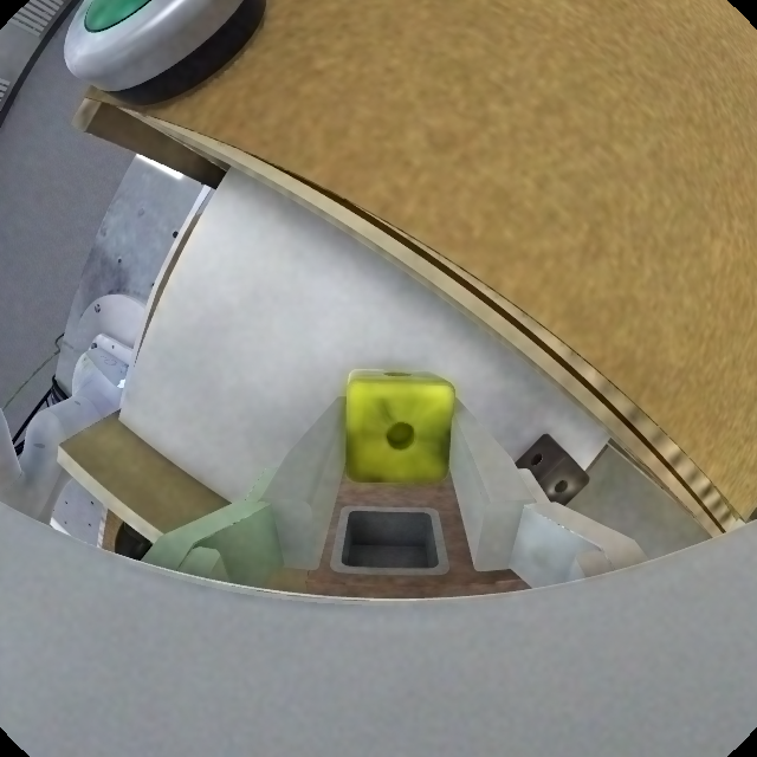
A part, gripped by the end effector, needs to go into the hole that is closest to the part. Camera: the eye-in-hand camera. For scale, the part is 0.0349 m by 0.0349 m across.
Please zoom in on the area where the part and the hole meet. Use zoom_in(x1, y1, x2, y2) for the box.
zoom_in(220, 310, 570, 660)
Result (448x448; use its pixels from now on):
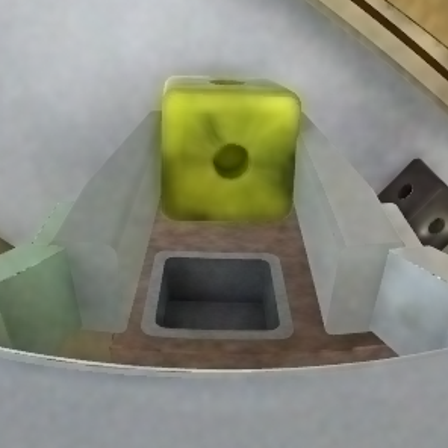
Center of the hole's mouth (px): (217, 290)

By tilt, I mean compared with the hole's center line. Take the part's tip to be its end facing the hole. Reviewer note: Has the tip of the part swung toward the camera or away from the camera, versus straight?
The tip has swung 6° toward the camera.

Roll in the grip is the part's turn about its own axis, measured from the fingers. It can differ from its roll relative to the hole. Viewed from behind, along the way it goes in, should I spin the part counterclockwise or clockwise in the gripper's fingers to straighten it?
clockwise

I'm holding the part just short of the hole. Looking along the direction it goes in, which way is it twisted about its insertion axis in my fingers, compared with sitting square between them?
Counterclockwise

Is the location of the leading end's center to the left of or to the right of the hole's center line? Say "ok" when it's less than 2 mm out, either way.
ok

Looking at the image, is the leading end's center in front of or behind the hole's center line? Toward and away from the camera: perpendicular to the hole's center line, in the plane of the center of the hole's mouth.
Behind

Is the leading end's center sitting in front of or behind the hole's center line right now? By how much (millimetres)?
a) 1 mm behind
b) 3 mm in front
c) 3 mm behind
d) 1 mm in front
c
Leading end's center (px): (221, 200)
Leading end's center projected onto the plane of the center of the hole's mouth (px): (217, 285)
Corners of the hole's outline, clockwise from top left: (165, 256), (268, 259), (280, 330), (153, 327)
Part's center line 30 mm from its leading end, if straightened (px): (225, 102)
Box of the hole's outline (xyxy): [153, 256, 280, 330]
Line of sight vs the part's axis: 68°
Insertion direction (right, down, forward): [-0.03, 0.97, 0.25]

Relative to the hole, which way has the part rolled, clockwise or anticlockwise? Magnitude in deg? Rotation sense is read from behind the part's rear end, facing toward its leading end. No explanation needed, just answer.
Anticlockwise, 5°

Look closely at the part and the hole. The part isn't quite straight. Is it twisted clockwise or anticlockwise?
anticlockwise
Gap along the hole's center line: 32 mm
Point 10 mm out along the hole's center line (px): (218, 266)
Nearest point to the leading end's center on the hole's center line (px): (222, 205)
